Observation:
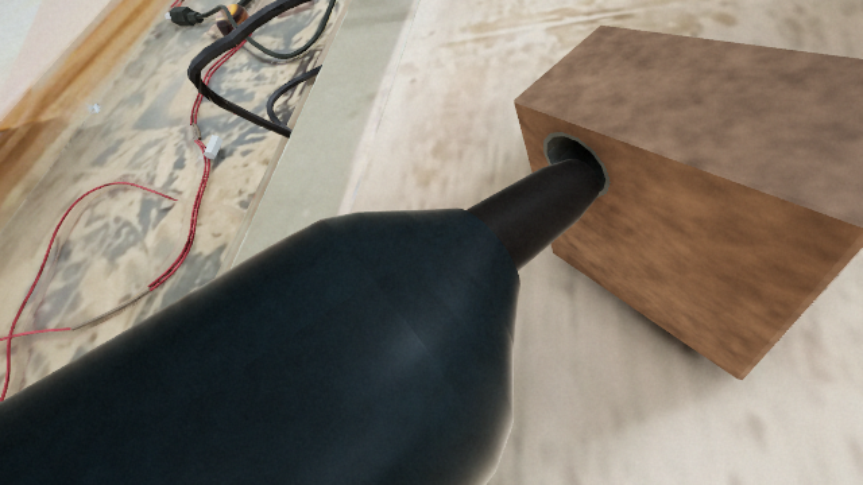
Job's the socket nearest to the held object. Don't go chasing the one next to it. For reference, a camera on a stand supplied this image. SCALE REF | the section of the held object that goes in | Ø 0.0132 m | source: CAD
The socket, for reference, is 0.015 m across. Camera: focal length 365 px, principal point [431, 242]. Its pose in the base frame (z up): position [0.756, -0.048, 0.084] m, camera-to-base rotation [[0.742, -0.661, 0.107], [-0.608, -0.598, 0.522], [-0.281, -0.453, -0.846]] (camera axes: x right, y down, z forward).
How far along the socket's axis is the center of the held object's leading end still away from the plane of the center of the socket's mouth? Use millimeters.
2.1 mm
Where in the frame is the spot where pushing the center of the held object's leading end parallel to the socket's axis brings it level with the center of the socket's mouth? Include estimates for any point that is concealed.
[585, 174]
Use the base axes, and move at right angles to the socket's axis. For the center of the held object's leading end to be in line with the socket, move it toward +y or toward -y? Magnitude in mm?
2.8 mm +y
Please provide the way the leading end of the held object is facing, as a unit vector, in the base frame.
[0.97, -0.02, -0.25]
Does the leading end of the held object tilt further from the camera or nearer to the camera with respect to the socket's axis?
further
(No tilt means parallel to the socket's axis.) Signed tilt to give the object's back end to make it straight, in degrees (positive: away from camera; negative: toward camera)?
+13°
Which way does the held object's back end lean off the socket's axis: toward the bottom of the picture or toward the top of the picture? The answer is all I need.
up
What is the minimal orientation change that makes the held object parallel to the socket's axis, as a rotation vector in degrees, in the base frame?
[0, -14, 1]
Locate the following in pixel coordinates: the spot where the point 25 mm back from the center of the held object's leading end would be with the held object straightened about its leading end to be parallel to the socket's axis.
[489, 263]
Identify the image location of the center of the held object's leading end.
[578, 181]
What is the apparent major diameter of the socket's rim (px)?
72
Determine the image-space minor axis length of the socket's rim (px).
38
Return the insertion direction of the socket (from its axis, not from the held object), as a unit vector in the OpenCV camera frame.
[0.74, -0.66, 0.11]
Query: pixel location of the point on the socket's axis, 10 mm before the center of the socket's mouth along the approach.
[539, 197]
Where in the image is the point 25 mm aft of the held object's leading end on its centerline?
[485, 244]
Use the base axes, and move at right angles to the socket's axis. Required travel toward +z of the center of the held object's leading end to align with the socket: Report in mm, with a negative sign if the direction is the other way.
0.6
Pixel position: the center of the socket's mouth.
[574, 166]
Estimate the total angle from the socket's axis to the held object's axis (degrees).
15
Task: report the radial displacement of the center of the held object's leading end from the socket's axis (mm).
2.9
